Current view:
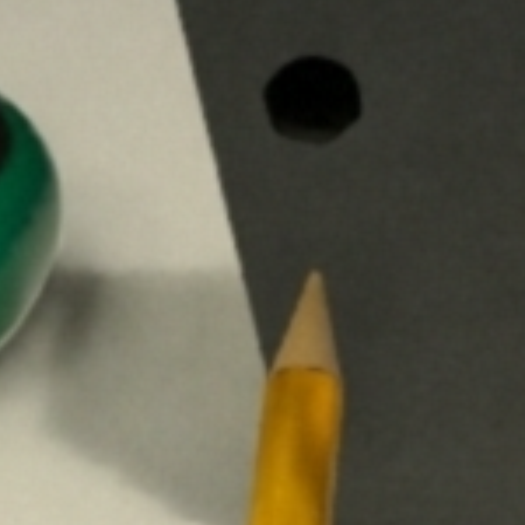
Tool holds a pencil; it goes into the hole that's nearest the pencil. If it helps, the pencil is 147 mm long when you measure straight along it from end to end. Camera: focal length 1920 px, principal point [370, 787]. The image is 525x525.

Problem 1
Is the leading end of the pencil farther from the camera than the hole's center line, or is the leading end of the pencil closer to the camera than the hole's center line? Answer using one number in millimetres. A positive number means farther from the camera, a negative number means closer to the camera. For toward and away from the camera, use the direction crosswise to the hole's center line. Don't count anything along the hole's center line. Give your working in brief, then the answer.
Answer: Leading end at [316, 272], hole at [312, 101]
Gap along the axis ≈ 27.1 mm
Pushed straight in, it lands at [307, 117]
Its miss has a component of 15.9 px farther from the camera
Scale that way ≈ 8.75 px/mm
Offset = 15.9 / 8.75 = 1.8 mm
Final answer: 1.8
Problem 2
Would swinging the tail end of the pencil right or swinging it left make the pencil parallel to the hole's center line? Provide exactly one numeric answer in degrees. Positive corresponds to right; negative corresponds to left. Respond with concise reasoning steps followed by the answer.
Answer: Leading end at [316, 272]
20 mm back along its center line: [298, 443]
If it were straight, that would be at [323, 407]
The difference has a component of 27.4 px left
At about 11.13 px/mm, that's 27.4 / 11.13 = 2.5 mm
Its tail end leans asin(2.5 / 20) = 7° that way, so its leading end points right
Final answer: 7
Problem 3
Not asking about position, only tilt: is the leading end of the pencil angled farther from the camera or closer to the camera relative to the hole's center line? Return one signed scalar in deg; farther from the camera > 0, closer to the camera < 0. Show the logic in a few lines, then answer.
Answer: Leading end at [316, 272]
20 mm back along its center line: [298, 443]
If it were straight, that would be at [323, 407]
The difference has a component of 39.3 px farther from the camera
At about 8.74 px/mm, that's 39.3 / 8.74 = 4.5 mm
Its tail end leans asin(4.5 / 20) = 13° that way, so its leading end points closer to the camera
Final answer: -13
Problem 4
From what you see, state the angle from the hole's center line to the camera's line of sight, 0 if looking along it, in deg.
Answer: 31
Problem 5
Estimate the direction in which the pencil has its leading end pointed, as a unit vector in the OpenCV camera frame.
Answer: [0.07, -0.89, 0.45]
